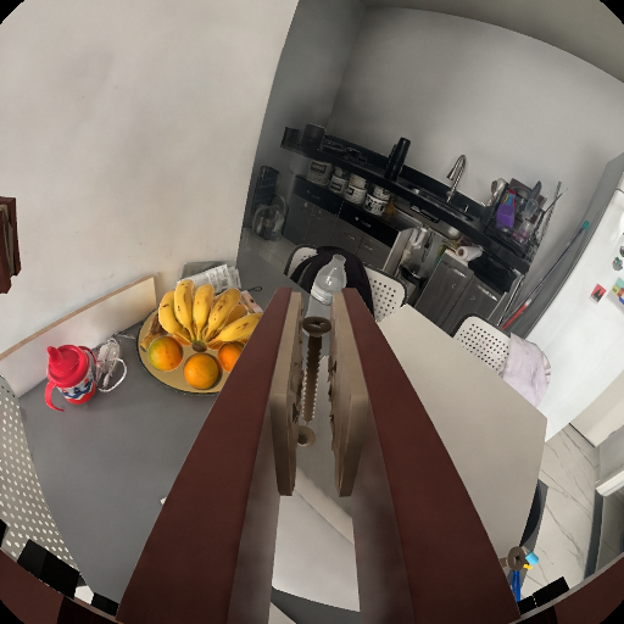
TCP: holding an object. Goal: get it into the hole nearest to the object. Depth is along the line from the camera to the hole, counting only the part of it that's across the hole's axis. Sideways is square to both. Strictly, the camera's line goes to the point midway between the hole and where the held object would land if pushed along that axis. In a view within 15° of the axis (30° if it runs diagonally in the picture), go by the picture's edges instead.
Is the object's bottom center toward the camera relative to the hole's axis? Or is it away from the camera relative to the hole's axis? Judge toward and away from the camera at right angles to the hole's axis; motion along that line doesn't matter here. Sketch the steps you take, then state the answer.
Bottom at x=306, y=427, hole at x=303, y=436
Gap along the axis ≈ 2.0 mm
Pushed straight in, it lands at x=305, y=430
Its miss has a component of 6.3 px away from the camera
Scale that way ≈ 2.75 px/mm
Offset = 6.3 / 2.75 = 2.3 mm
=> away
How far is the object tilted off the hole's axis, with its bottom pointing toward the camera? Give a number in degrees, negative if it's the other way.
6
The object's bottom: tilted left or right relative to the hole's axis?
right
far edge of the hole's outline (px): x=308, y=428
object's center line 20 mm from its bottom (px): x=311, y=378
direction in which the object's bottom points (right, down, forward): [-0.07, 0.89, 0.46]
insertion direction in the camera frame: [-0.26, 0.75, 0.60]
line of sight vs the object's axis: 40°
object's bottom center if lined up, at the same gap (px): x=305, y=433
